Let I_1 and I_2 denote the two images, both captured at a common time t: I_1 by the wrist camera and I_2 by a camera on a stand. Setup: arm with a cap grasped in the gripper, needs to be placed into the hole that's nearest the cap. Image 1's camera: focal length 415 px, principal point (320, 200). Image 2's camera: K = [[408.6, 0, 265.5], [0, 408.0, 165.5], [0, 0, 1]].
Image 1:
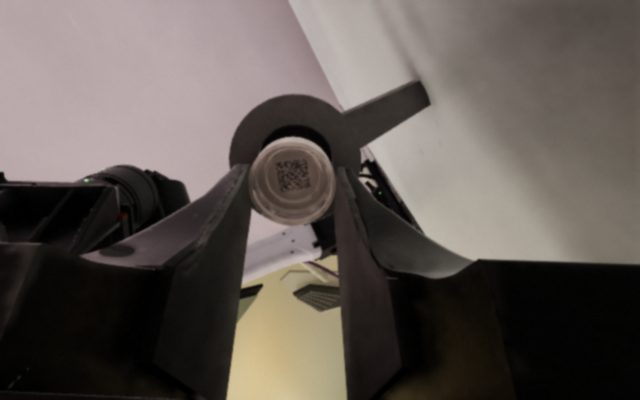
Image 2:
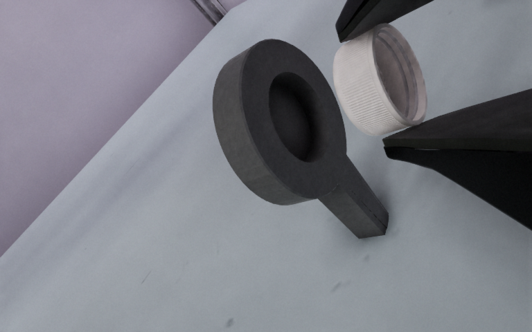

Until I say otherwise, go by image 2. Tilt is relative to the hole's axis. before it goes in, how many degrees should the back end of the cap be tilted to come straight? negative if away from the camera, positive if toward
-3°
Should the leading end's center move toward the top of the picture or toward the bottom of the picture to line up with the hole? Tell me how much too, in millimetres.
0.4 mm down
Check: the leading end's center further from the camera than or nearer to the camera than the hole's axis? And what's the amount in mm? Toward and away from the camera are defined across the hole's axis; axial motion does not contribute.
0.1 mm nearer
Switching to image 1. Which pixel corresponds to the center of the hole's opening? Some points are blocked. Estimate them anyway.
(295, 162)
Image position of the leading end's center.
(293, 174)
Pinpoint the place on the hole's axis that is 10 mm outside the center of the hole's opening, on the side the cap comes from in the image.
(295, 167)
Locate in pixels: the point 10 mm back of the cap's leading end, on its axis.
(292, 182)
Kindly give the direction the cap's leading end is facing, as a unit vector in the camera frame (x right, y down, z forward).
[-0.03, -0.32, 0.95]
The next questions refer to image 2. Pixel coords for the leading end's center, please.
(359, 91)
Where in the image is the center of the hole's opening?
(301, 116)
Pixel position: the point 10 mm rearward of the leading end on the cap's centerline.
(389, 78)
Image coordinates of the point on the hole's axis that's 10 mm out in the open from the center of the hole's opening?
(324, 106)
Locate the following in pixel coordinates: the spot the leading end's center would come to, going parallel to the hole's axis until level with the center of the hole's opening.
(300, 115)
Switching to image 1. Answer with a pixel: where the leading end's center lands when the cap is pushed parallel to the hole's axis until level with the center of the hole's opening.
(294, 162)
